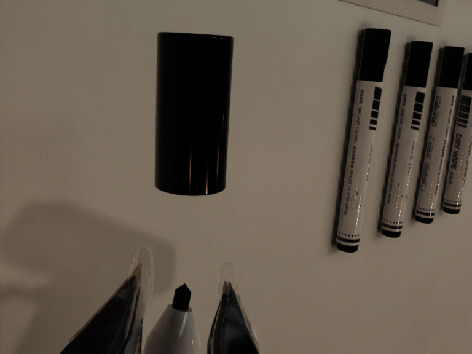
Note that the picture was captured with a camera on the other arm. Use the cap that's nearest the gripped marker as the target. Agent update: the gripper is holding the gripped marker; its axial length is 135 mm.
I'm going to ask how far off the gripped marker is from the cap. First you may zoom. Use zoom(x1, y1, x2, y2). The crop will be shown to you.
zoom(60, 74, 340, 354)
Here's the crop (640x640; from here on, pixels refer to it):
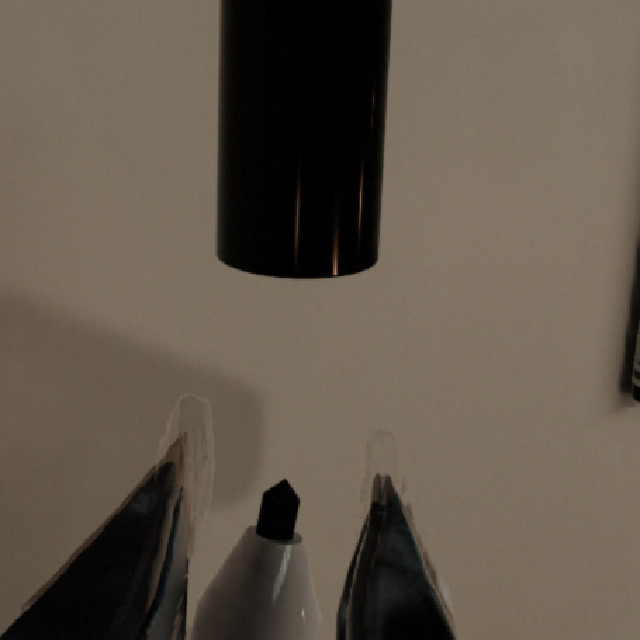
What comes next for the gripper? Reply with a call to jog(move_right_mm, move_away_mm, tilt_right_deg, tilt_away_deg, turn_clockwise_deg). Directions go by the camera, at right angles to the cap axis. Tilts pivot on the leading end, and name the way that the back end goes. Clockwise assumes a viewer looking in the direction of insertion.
jog(0.4, -6.1, 9, 12, 0)
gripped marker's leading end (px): [285, 478]
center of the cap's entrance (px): [297, 255]
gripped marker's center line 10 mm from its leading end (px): [267, 572]
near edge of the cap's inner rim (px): [296, 277]
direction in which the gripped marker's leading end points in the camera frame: [0.19, -0.98, -0.03]
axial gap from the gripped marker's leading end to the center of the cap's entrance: 2.58 cm
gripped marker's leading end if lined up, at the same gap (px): [288, 506]
